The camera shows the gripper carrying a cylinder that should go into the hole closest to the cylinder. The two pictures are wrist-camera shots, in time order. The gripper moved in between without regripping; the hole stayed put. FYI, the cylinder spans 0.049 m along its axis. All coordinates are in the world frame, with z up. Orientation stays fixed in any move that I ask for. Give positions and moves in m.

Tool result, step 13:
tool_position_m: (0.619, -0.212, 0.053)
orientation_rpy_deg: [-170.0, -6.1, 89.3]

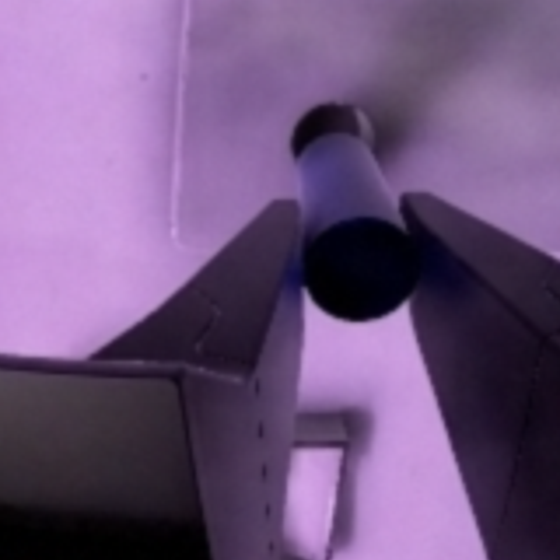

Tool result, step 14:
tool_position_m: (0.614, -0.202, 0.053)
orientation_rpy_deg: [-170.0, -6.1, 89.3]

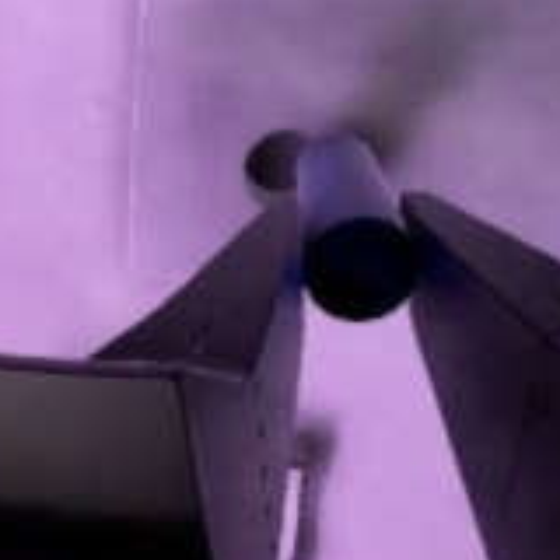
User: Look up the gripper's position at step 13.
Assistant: (0.619, -0.212, 0.053)

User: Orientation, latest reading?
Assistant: [-170.0, -6.1, 89.3]
